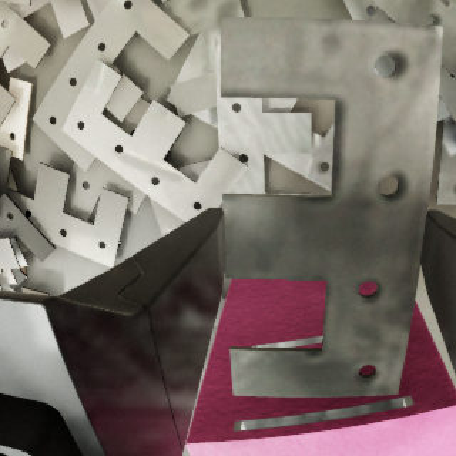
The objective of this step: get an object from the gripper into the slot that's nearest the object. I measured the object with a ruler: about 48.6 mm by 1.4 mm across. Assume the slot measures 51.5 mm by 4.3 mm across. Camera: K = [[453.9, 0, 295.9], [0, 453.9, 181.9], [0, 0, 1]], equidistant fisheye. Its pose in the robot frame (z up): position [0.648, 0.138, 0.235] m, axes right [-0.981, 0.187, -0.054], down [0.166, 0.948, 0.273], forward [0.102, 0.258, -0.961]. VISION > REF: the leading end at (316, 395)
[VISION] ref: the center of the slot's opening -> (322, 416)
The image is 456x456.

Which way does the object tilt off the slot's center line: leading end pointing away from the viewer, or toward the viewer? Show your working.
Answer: If it were straight, the object would be seen about 48° from end-on
It's seen about 46° from end-on
Its back end leans 48 - 46 = 2° toward the viewer, so its leading end points away from the viewer
Answer: Away
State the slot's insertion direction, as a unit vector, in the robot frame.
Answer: [0.00, 1.00, 0.00]
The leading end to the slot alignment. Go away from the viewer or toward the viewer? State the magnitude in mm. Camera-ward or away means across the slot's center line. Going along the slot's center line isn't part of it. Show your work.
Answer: Leading end at (316, 395), slot at (322, 416)
Gap along the axis ≈ 10.6 mm
Pushed straight in, it lands at (321, 419)
Its miss has a component of 3.2 px toward the viewer
Scale that way ≈ 2.19 px/mm
Offset = 3.2 / 2.19 = 1.5 mm
Answer: 1.5 mm away
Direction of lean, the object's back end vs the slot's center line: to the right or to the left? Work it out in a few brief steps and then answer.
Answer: Leading end at (316, 395)
50 mm back along its center line: (325, 243)
If it were straight, that would be at (281, 243)
The difference has a component of 42.3 px to the right
At about 4.13 px/mm, that's 42.3 / 4.13 = 10.2 mm
Its back end leans asin(10.2 / 50) = 12° that way, so its leading end points to the left
Answer: Right
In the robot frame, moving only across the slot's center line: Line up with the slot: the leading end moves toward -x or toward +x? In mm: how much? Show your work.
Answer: Move to the right ≈ 0.4 mm, along [-0.99, 0.00, -0.17]
Move away from the viewer ≈ 1.5 mm, along [0.17, 0.00, -0.99]
x: 0.4 × -0.99 + 1.5 × 0.17 = -0.1 mm
Answer: 0.1 mm -x
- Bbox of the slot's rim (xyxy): [240, 397, 406, 430]
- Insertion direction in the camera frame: [0.19, 0.95, 0.26]
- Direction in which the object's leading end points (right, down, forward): [-0.02, 0.96, 0.29]
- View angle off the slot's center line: 45 deg
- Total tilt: 12 deg
